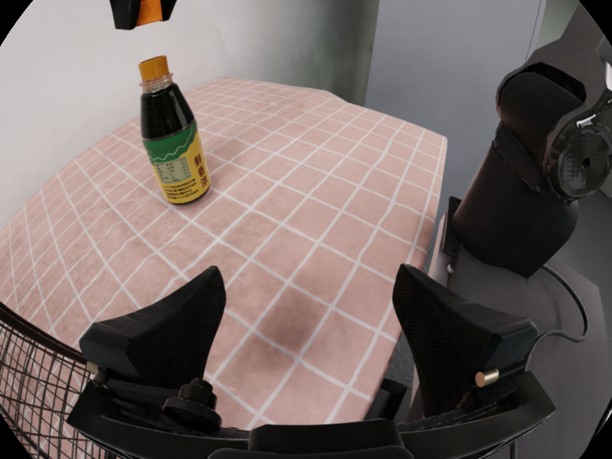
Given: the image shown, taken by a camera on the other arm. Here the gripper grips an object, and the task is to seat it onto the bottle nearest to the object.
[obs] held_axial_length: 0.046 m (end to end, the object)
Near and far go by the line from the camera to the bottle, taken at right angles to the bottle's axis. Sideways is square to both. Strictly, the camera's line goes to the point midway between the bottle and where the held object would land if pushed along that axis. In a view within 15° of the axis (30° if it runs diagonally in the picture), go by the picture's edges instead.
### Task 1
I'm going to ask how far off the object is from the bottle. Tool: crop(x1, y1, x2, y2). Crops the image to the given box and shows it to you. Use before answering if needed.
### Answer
crop(80, 0, 180, 100)
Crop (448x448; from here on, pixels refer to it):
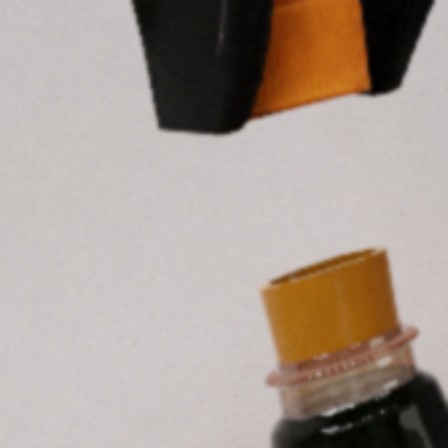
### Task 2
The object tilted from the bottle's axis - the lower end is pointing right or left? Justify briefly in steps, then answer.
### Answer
Lower end at (287, 110)
10 mm back along its center line: (282, 60)
If it were straight, that would be at (280, 61)
The difference has a component of 2.0 px right
At about 5.63 px/mm, that's 2.0 / 5.63 = 0.4 mm
Its tail end leans asin(0.4 / 10) = 2° that way, so its lower end points left
Answer: left
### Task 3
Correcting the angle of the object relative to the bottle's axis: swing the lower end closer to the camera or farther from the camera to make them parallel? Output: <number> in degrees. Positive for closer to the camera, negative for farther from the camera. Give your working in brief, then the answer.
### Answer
If it were straight, the object would be seen about 93° from end-on
It's seen about 90° from end-on
Its tail end leans 93 - 90 = 3° closer to the camera, so its lower end points farther from the camera
Answer: 3
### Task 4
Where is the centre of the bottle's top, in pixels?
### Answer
(321, 266)
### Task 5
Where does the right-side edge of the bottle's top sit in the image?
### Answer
(387, 246)
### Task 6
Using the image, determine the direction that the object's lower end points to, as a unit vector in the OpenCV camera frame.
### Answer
[-0.09, 0.63, 0.77]
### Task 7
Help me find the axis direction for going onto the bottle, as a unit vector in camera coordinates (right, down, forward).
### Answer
[-0.04, 0.64, 0.76]
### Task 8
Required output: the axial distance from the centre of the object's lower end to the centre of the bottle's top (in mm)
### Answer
32.6
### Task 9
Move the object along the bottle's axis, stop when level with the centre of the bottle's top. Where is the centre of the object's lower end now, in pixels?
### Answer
(314, 267)
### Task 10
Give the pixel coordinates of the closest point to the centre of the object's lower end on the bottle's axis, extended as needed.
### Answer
(295, 107)
